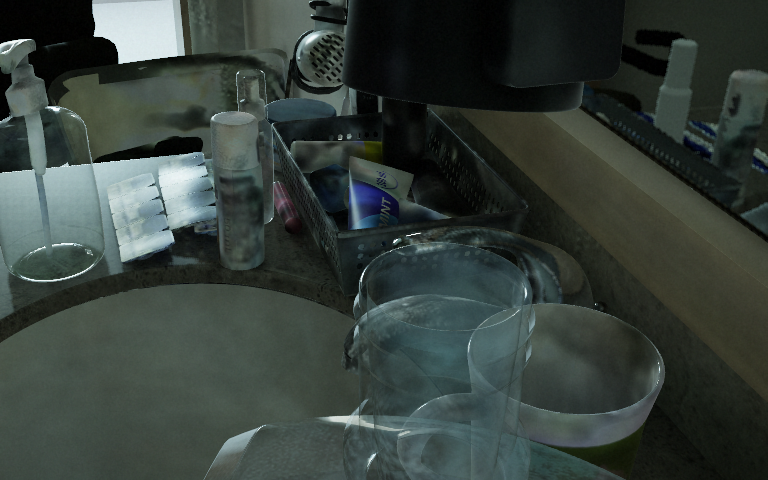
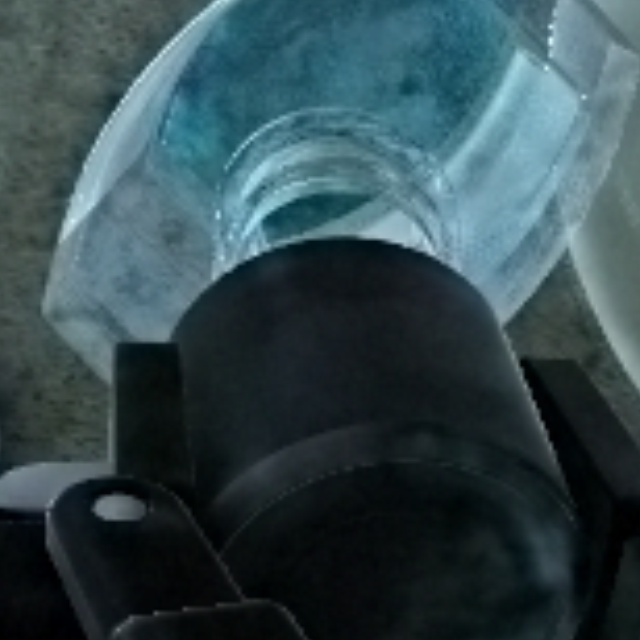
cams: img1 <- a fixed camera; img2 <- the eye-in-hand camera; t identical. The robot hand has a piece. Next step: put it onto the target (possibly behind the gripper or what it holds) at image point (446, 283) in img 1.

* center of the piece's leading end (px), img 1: [458, 94]
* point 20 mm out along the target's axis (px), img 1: [451, 191]
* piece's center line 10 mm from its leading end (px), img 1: [464, 36]
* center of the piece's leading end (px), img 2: [335, 392]
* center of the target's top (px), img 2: [336, 298]
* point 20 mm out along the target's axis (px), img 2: [335, 341]
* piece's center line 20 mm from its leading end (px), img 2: [358, 485]
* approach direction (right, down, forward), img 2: [0.17, -0.22, 0.96]
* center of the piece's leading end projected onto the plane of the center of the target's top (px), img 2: [336, 299]
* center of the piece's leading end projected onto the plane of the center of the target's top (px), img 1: [446, 282]
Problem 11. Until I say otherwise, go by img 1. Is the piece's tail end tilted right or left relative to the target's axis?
right
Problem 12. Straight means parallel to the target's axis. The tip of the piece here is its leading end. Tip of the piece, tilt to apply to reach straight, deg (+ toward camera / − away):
-12°
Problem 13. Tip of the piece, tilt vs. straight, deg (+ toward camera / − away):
12°
